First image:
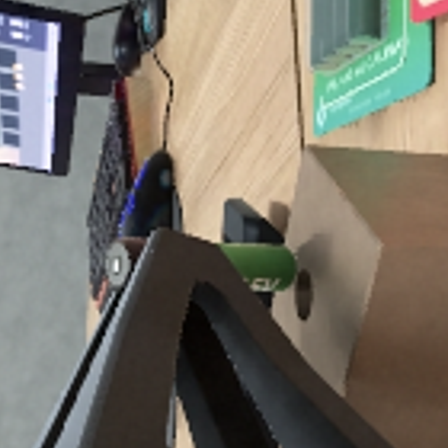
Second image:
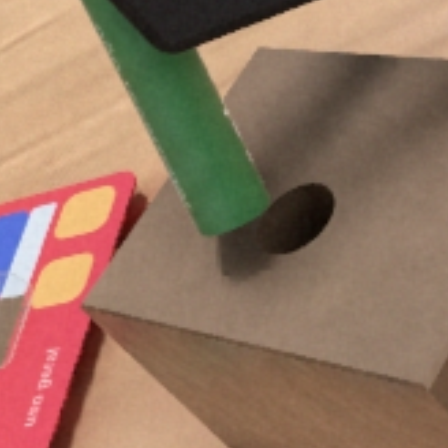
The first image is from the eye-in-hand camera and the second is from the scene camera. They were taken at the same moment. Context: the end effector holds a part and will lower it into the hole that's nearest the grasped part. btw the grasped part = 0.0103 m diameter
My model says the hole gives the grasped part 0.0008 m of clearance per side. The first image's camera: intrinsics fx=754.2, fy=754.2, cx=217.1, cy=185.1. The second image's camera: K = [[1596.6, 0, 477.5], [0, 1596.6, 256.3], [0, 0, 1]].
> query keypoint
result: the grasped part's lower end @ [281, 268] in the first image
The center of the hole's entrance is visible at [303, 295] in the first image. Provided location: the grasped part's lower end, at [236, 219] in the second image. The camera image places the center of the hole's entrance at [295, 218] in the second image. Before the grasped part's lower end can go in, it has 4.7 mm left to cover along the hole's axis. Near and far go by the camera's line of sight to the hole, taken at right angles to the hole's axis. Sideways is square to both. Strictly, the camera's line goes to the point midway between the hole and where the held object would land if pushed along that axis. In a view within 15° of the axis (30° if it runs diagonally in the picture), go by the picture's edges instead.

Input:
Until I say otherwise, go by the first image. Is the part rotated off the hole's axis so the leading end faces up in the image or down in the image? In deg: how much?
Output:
1° up
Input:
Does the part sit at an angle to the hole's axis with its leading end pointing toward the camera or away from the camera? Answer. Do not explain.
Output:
Away
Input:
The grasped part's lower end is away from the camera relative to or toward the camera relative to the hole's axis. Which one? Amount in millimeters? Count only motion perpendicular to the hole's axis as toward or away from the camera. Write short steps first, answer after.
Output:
The first image: leading end at [281, 268], hole at [303, 295]
The second image: leading end at [236, 219], hole at [295, 218]
Let g be the gap along the axis, d the offset away from the first image's camera, and s the offset downward in the first image
s ≈ -5.9 mm
In the first image it looks 4.9 mm out along the axis: 0.94 g + 0.33 d + 0.01 s = 4.9
In the second image it looks 4.8 mm out along the axis: 0.8 g - 0.51 d - 0.32 s = 4.8
Solving: g = 4.7 mm, d = 1.7 mm
Final answer: 1.7 mm away
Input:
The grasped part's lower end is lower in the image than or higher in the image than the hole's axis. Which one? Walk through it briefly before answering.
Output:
Leading end at [281, 268], hole at [303, 295]
Gap along the axis ≈ 4.7 mm
Pushed straight in, it lands at [301, 269]
Its miss has a component of 26.1 px up in the image
Scale that way ≈ 4.45 px/mm
Offset = 26.1 / 4.45 = 5.9 mm
Final answer: Higher
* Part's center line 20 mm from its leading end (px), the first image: [212, 266]
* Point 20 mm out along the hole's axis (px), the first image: [216, 293]
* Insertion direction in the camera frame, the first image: [0.97, 0.05, 0.22]
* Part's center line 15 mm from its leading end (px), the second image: [184, 115]
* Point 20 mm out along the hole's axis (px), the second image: [210, 118]
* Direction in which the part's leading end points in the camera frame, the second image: [0.39, 0.87, 0.31]
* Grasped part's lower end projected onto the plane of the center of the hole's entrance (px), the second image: [256, 241]
